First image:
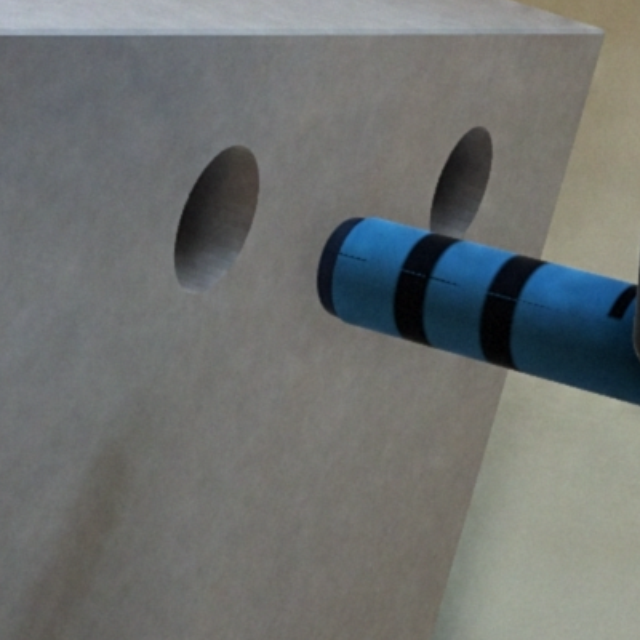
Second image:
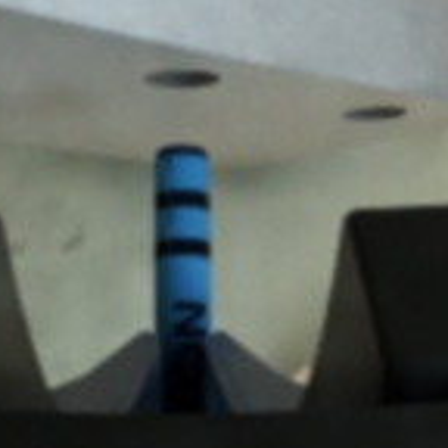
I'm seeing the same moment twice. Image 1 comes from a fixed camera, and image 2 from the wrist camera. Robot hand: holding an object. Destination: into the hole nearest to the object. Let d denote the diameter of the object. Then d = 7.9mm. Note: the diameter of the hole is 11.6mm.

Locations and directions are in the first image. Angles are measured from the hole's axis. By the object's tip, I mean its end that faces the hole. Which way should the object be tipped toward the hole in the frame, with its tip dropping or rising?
rising
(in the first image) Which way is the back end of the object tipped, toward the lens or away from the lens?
Toward the lens
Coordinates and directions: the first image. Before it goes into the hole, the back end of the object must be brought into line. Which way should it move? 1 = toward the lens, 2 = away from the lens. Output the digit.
2
